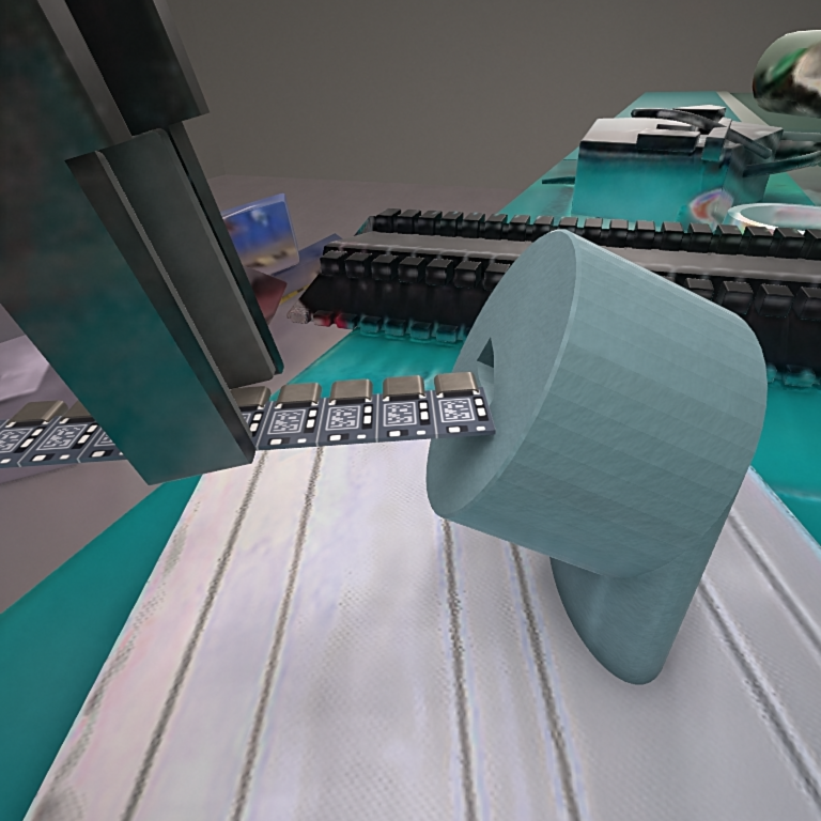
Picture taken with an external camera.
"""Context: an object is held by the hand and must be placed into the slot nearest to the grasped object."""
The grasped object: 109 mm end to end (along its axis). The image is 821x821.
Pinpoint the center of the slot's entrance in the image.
(487, 372)
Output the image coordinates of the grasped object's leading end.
(487, 402)
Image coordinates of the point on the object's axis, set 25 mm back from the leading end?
(361, 412)
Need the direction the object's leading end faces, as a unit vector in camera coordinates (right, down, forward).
[1.00, -0.08, 0.01]
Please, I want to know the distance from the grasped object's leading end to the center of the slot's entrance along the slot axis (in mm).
1
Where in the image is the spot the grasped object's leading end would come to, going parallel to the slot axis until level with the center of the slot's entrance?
(492, 404)
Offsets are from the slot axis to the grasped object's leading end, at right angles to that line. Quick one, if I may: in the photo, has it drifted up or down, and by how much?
Down, 6 mm
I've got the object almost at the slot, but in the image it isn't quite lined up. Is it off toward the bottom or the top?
bottom
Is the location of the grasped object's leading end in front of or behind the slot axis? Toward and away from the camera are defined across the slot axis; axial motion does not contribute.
in front
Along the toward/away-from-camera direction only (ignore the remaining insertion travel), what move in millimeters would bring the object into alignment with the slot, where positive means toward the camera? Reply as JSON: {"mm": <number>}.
{"mm": -12}
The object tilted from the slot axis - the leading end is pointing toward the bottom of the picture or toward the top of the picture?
up
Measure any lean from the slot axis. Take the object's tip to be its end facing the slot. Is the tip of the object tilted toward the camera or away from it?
toward
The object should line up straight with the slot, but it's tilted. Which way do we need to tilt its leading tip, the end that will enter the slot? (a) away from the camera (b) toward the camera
a
